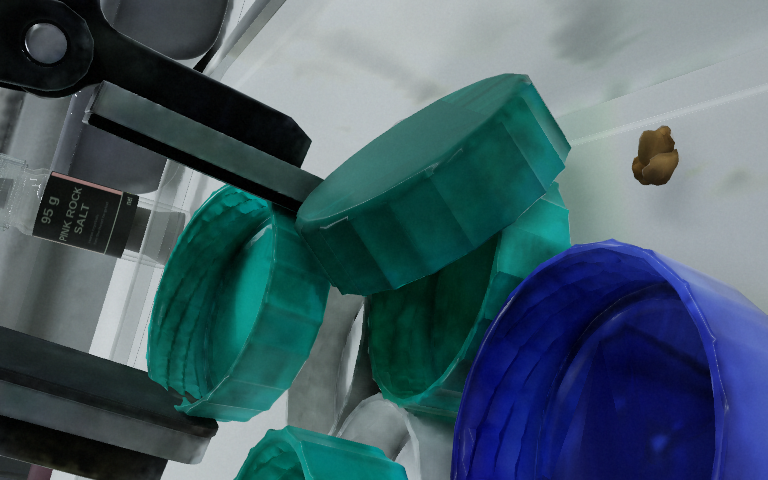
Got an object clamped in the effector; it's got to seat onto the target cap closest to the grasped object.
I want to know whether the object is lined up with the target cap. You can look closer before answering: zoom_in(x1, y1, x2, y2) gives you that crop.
zoom_in(30, 60, 450, 480)
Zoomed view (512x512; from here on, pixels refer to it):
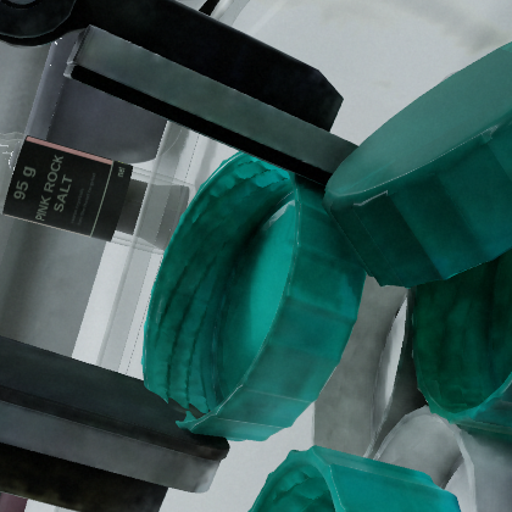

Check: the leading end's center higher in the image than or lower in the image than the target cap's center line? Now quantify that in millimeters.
5 mm higher

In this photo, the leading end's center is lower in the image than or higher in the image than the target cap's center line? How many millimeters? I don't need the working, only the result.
5 mm higher
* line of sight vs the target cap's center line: 72°
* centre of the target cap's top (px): (355, 357)
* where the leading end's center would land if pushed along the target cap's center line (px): (381, 329)
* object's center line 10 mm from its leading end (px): (226, 285)
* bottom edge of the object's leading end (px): (242, 441)
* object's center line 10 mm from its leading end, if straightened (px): (218, 288)
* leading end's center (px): (286, 305)

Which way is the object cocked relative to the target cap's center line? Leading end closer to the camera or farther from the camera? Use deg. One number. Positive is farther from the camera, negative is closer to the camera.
16

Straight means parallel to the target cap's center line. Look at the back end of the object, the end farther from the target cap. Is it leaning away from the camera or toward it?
Toward it
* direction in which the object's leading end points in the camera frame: [0.74, 0.33, 0.58]

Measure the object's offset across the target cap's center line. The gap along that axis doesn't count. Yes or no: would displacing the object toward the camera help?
No

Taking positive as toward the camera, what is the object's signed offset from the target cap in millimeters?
+8 mm
